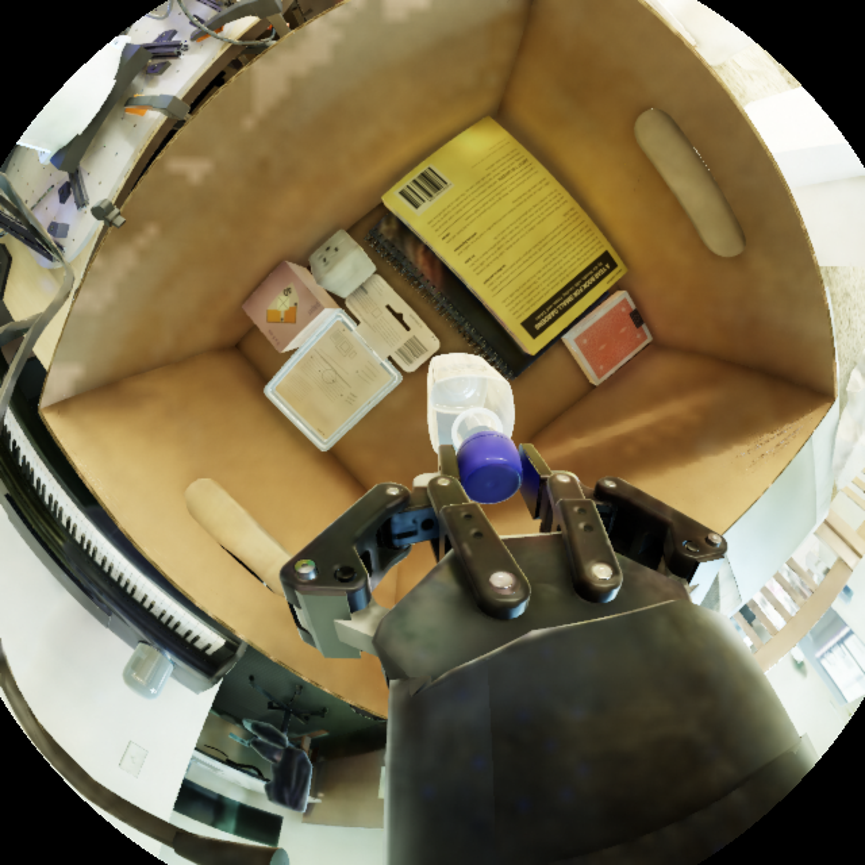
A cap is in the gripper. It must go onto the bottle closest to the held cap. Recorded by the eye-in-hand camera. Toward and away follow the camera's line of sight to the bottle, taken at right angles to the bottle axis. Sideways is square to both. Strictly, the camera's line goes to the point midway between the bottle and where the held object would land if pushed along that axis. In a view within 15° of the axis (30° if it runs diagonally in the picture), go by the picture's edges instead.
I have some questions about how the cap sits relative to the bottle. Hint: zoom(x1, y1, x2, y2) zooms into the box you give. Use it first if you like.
zoom(410, 380, 550, 520)
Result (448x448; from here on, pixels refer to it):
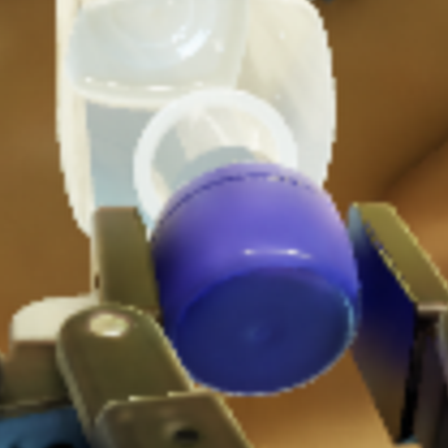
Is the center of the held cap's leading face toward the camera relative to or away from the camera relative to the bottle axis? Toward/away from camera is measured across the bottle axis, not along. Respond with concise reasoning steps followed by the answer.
Leading end at (244, 236), bottle at (229, 203)
Gap along the axis ≈ 31.5 mm
Pushed straight on, it lands at (217, 167)
Its miss has a component of 38.3 px toward the camera
Scale that way ≈ 4.98 px/mm
Offset = 38.3 / 4.98 = 7.7 mm
Final answer: toward
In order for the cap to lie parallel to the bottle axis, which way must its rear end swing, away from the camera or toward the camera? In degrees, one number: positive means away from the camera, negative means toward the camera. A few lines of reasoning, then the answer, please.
If it were straight, the cap would be seen about 26° from end-on
It's seen about 40° from end-on
Its rear end leans 40 - 26 = 14° away from the camera, so its leading end points toward the camera
Final answer: -14
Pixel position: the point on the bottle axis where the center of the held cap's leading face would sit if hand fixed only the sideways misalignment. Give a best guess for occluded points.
(257, 277)
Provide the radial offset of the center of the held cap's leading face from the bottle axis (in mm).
7.7 mm
